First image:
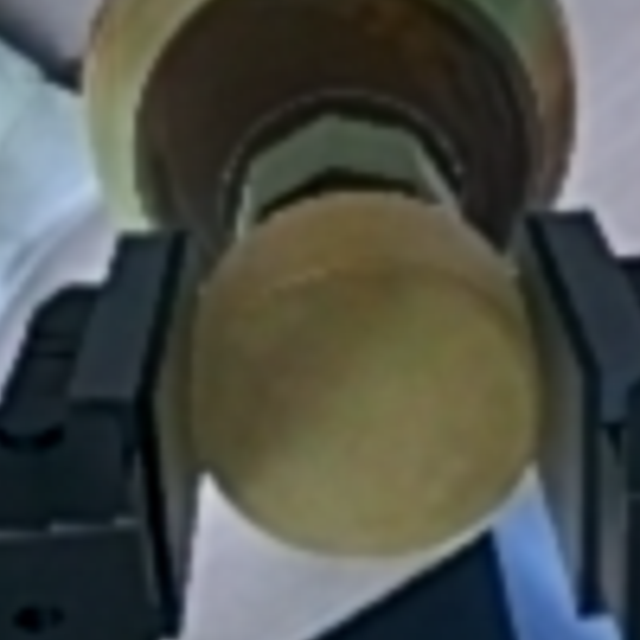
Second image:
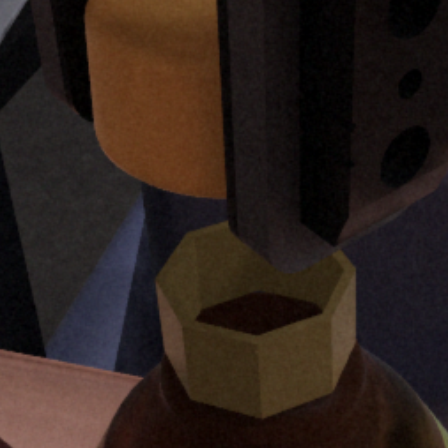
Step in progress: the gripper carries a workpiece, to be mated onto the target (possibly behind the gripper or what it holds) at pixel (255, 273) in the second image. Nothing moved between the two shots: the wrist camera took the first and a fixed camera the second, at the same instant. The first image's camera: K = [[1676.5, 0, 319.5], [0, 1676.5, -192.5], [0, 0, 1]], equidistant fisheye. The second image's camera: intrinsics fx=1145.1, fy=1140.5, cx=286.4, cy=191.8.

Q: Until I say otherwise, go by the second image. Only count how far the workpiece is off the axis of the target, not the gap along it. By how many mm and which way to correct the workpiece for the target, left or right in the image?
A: 1.7 mm right

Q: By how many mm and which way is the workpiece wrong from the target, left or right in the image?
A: 1.7 mm left

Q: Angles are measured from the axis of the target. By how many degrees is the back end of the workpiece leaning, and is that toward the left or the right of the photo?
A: 2°, toward the right.

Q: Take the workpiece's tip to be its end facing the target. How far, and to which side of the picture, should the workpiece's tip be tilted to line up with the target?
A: 2° to the right

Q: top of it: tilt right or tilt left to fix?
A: left

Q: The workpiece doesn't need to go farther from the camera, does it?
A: Yes, it does.

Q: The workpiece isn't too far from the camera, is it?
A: No, it isn't.

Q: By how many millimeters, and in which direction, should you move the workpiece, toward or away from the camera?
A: 0.9 mm away from the camera

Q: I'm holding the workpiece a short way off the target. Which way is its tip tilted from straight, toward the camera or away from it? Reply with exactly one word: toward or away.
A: toward

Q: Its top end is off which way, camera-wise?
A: Away from the camera.
